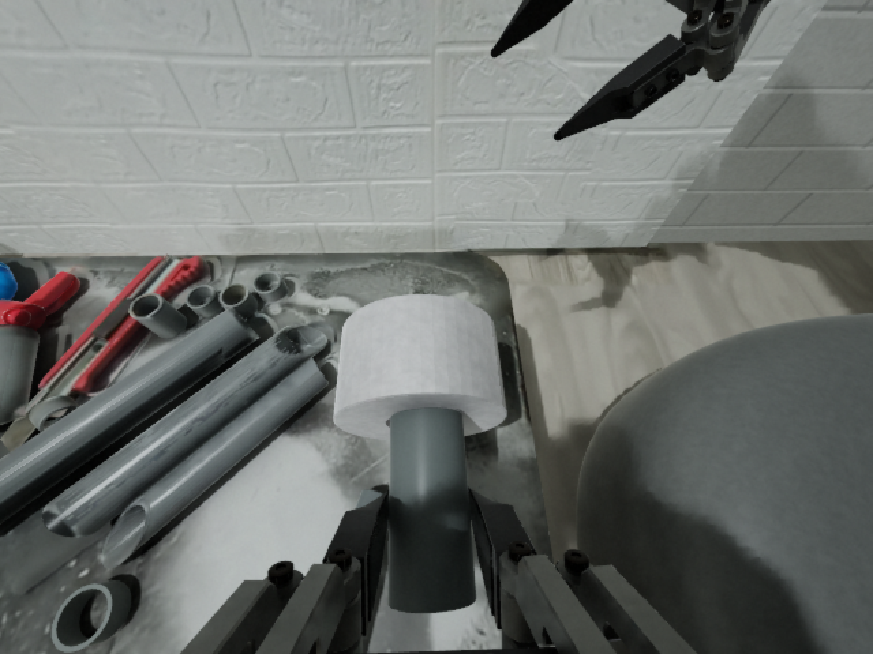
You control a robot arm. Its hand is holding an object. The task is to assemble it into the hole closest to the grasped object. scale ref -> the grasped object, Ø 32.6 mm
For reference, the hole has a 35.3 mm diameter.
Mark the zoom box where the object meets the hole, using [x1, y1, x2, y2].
[270, 334, 590, 654]
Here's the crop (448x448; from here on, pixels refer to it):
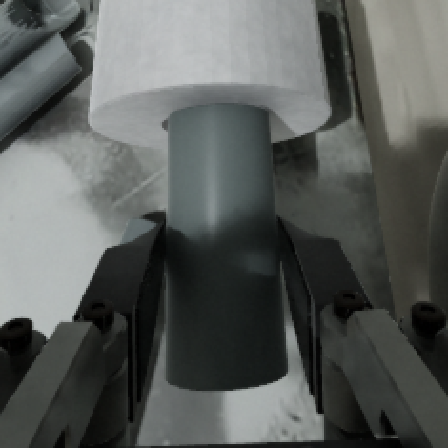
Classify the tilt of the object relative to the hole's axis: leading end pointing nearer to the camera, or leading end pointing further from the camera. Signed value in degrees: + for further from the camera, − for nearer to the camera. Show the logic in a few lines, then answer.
If it were straight, the object would be seen about 74° from end-on
It's seen about 78° from end-on
Its tail end leans 78 - 74 = 4° further from the camera, so its leading end points nearer to the camera
Final answer: -4
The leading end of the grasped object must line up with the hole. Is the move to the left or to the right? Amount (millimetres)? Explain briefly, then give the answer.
Leading end at x=218, y=115, hole at x=211, y=124
Gap along the axis ≈ 1.3 mm
Pushed straight in, it lands at x=218, y=111
Its miss has a component of 7.4 px to the right
Scale that way ≈ 2.93 px/mm
Offset = 7.4 / 2.93 = 2.5 mm
Final answer: 2.5 mm left
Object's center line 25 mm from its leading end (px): x=221, y=198
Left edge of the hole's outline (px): x=161, y=126
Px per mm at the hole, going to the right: 2.8
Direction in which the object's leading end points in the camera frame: [-0.04, -0.90, 0.44]
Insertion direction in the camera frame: [-0.04, -0.87, 0.50]
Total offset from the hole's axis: 16.1 mm
